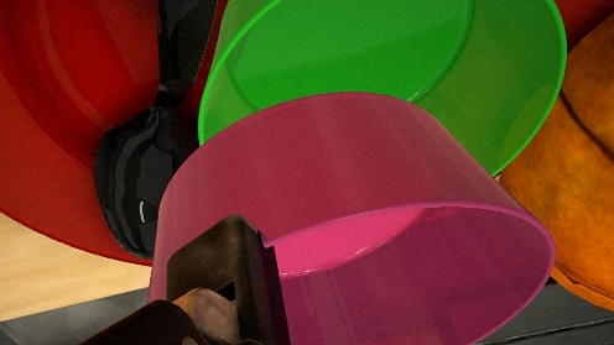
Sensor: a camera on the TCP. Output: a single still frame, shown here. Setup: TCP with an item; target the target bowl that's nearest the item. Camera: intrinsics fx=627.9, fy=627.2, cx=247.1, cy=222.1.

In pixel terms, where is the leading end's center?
(304, 196)
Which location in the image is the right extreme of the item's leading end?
(445, 145)
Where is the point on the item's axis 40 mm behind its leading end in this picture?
(339, 303)
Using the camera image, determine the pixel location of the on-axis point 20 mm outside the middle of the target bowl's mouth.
(396, 164)
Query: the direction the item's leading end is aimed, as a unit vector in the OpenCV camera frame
[-0.20, -0.81, 0.55]
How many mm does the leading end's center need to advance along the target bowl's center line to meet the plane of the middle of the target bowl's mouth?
16.1 mm
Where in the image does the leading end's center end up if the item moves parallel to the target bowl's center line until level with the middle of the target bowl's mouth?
(295, 161)
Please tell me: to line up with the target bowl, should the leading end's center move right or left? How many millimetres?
right, 30.6 mm
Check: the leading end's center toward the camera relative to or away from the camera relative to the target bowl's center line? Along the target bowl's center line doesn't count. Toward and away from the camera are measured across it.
away
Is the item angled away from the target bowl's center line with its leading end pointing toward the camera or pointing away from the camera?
toward
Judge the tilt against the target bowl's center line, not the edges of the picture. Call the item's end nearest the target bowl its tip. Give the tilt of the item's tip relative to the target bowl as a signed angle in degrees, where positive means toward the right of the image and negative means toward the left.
-3°
